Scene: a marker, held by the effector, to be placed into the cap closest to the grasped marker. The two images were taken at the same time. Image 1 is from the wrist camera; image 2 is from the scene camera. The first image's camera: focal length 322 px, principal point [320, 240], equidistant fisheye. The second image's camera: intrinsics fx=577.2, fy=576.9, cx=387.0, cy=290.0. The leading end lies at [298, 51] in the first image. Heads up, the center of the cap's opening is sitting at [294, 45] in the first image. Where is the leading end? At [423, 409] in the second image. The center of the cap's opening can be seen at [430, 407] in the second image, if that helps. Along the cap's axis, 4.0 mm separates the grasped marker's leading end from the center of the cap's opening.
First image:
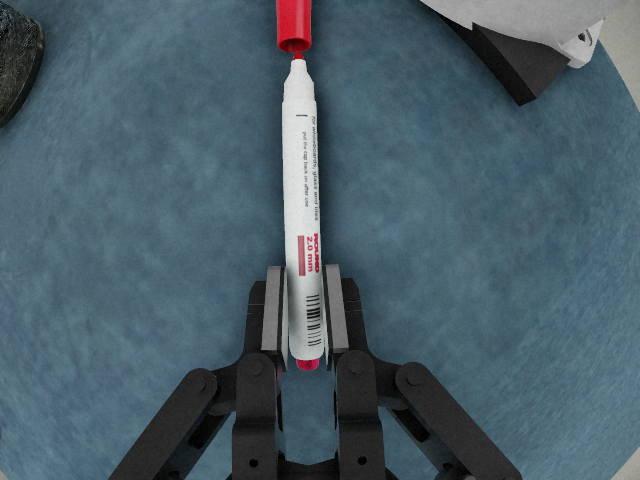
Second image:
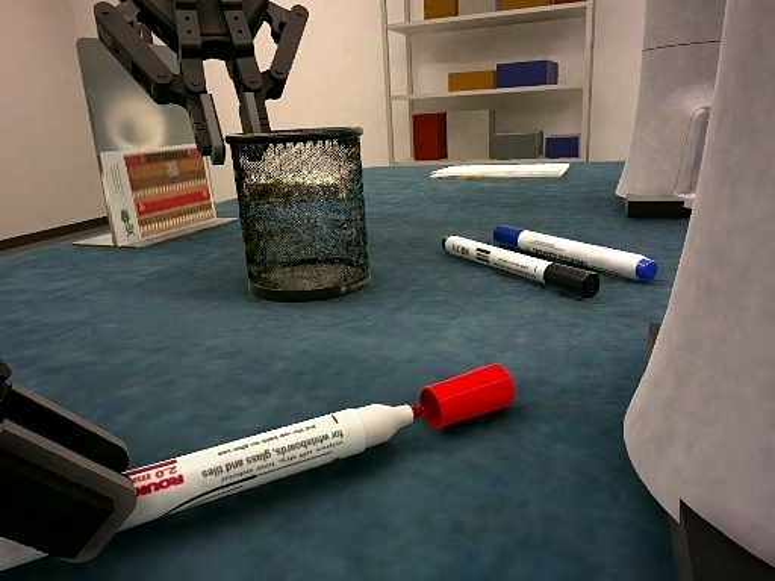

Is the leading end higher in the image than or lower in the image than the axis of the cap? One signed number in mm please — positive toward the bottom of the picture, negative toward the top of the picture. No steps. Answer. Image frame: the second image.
0
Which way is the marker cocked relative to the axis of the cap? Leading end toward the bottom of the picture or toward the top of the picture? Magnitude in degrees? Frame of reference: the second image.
Down, 1.4°
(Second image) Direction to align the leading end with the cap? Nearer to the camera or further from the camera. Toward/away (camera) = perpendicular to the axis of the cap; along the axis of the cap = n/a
Further
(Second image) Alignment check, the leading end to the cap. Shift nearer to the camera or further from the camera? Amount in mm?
Further, 2 mm
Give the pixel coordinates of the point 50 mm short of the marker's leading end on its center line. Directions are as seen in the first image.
[300, 157]
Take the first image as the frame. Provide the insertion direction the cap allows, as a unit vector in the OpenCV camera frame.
[-0.04, -0.99, -0.10]
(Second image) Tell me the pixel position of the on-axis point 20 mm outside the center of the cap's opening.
[381, 424]
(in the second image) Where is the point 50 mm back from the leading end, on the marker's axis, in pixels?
[287, 450]
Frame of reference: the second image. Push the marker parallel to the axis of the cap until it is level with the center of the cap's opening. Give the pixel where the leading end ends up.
[433, 406]
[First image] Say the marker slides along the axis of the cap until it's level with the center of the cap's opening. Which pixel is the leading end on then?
[298, 43]
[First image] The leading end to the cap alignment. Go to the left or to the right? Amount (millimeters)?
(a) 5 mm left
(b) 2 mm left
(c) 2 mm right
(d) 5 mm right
b
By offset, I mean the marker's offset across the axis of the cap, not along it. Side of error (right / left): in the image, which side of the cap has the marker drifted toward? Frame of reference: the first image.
Right
